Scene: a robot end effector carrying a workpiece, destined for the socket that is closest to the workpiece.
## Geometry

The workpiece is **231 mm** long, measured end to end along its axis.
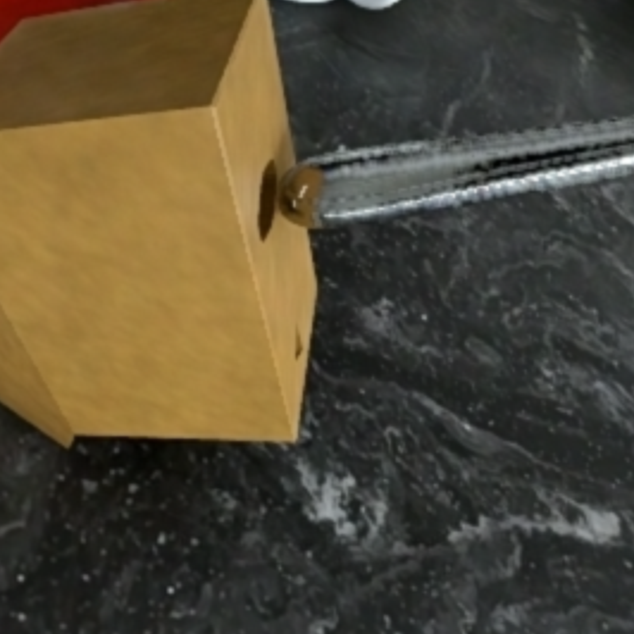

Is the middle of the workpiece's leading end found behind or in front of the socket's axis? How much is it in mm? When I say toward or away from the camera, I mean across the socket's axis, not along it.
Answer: Unclear from this view: somewhere between 2.0 mm behind and 12.0 mm behind. A closer look or another angle would help.
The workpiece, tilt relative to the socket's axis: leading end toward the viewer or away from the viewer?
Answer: toward
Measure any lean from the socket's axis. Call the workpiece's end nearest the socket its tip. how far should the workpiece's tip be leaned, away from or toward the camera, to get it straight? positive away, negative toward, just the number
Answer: +5°
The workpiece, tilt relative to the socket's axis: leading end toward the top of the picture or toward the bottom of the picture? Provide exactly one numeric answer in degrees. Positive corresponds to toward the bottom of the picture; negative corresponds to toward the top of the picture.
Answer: 5
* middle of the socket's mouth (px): x=267, y=198
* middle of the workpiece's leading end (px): x=276, y=197
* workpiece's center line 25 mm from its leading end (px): x=397, y=179
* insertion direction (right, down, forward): [-0.95, 0.03, 0.30]
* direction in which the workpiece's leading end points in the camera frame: [-0.97, 0.12, 0.23]
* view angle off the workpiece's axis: 83°
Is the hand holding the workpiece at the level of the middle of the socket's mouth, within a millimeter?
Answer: yes
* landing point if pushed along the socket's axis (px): x=274, y=197
